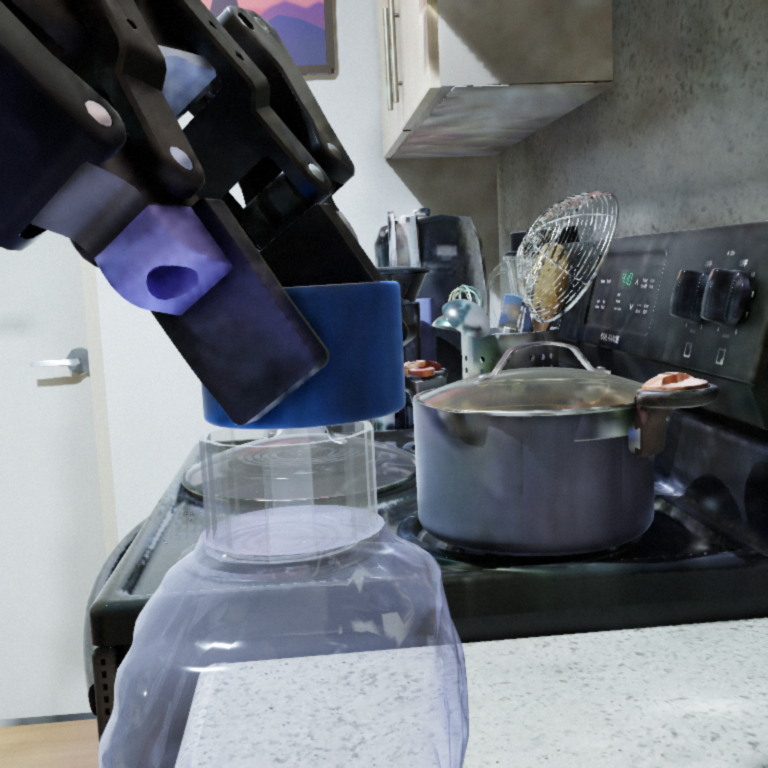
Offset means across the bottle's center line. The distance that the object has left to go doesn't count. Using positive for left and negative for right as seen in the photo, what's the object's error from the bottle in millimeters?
-4.1 mm
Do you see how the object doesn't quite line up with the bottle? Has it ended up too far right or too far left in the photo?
It's ended up too far right.
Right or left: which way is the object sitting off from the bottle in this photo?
right
